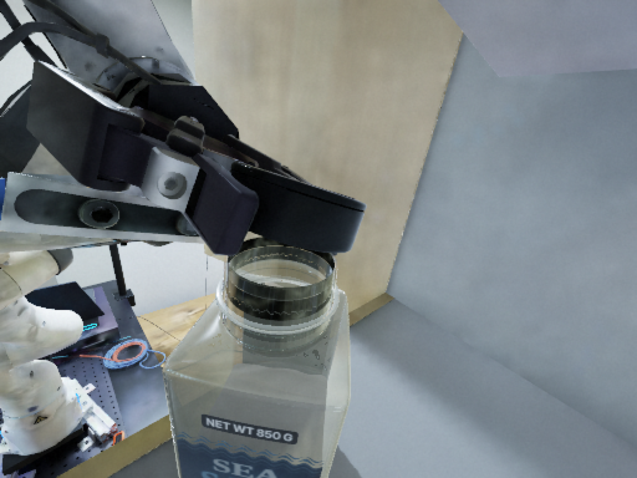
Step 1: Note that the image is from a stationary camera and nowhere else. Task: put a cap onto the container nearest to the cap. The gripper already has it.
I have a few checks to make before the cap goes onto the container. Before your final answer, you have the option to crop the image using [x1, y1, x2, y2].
[160, 100, 420, 360]
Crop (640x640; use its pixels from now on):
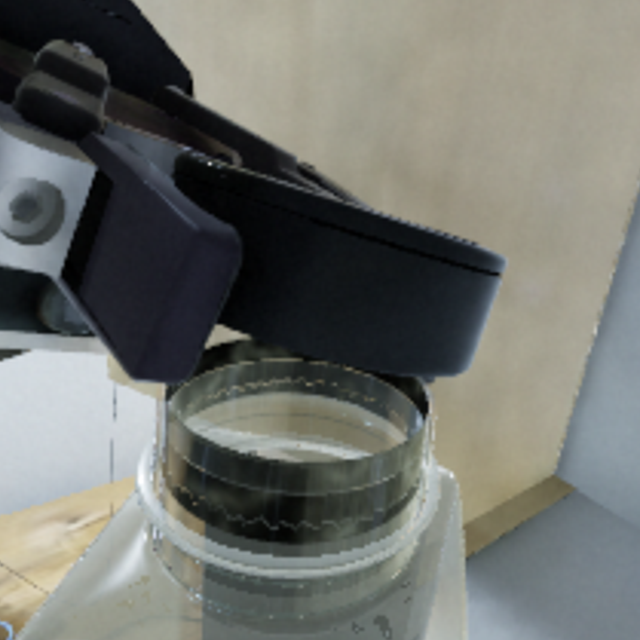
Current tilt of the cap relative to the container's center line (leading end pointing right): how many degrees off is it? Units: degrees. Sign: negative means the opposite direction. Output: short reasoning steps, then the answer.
Leading end at [317, 316]
10 mm back along its center line: [333, 260]
If it were straight, that would be at [323, 259]
The difference has a component of 10.9 px right
At about 6.07 px/mm, that's 10.9 / 6.07 = 1.8 mm
Its upper end leans asin(1.8 / 10) = 10° that way, so its leading end points left
Answer: -10
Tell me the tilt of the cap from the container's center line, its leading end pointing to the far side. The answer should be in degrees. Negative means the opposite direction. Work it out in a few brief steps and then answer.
Leading end at [317, 316]
10 mm back along its center line: [333, 260]
If it were straight, that would be at [323, 259]
The difference has a component of 2.6 px to the far side
At about 1.6 px/mm, that's 2.6 / 1.6 = 1.6 mm
Its upper end leans asin(1.6 / 10) = 9° that way, so its leading end points to the near side
Answer: -9
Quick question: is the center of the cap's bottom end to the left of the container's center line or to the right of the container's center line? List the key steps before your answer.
Leading end at [317, 316], container at [302, 386]
Gap along the axis ≈ 13.6 mm
Pushed straight on, it lands at [310, 386]
Its miss has a component of 7.9 px right
Scale that way ≈ 5.62 px/mm
Offset = 7.9 / 5.62 = 1.4 mm
Answer: Right
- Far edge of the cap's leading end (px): [315, 290]
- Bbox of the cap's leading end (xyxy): [147, 266, 470, 379]
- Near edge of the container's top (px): [293, 468]
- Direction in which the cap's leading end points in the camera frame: [-0.30, 0.93, 0.20]
